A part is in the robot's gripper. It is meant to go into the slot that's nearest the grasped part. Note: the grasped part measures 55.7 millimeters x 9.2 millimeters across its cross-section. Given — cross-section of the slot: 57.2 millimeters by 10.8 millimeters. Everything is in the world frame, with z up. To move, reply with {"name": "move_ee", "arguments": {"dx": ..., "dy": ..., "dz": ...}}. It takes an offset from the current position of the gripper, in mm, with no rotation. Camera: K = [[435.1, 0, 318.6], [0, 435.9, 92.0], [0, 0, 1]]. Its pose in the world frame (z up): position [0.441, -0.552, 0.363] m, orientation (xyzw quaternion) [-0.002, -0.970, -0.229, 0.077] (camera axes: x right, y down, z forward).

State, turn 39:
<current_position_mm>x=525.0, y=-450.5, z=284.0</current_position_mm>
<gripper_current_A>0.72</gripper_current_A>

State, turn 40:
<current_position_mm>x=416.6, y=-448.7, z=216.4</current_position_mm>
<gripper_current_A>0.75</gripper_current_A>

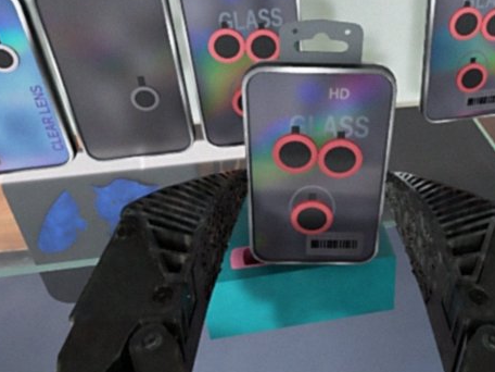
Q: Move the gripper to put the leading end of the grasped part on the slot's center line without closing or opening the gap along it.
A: {"name": "move_ee", "arguments": {"dx": 3.3, "dy": 0.3, "dz": -11.3}}
